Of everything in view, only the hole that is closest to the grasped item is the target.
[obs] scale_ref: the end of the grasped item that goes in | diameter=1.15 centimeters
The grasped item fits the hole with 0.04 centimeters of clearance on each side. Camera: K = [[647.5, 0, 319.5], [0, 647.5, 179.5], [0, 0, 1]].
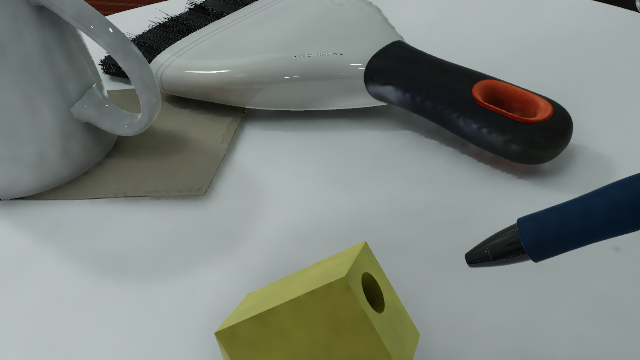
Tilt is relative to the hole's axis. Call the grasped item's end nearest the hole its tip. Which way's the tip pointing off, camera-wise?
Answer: Away from the camera.
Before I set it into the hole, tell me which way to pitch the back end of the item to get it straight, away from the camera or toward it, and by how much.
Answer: Away from the camera by 3°
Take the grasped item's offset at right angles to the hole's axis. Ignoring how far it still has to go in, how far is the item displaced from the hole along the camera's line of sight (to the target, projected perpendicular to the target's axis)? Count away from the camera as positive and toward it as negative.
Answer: -5.7 mm
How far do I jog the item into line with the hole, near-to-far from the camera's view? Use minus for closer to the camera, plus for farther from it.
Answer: +5.7 mm
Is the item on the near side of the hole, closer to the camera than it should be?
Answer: Yes
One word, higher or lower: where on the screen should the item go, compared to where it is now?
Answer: higher
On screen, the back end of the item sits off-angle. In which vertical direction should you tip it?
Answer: Up
